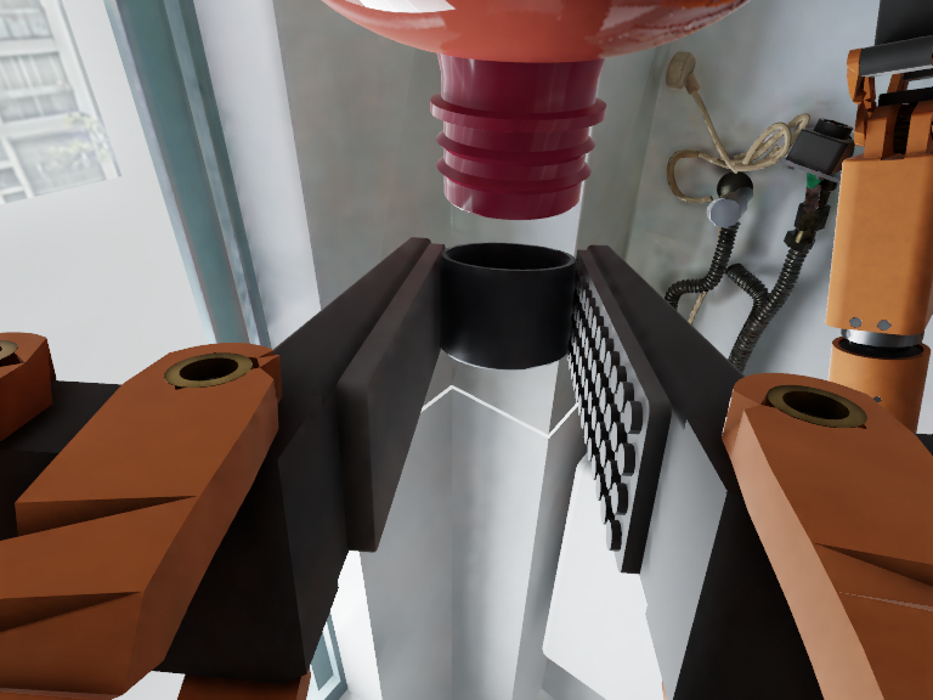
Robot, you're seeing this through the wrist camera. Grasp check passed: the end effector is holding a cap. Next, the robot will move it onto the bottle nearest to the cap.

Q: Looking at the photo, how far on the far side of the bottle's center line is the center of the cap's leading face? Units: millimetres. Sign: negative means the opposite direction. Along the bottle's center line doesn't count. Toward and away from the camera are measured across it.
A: 7
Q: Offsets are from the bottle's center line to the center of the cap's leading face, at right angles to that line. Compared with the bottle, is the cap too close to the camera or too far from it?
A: Too far
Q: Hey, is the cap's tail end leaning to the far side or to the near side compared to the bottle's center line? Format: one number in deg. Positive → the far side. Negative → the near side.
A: -13.2
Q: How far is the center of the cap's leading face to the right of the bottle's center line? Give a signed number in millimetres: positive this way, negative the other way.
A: 0
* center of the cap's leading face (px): [508, 255]
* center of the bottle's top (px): [511, 196]
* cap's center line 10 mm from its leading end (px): [504, 305]
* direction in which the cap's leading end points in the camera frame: [0.03, -0.93, -0.37]
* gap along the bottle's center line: 14 mm
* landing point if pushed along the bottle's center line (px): [512, 182]
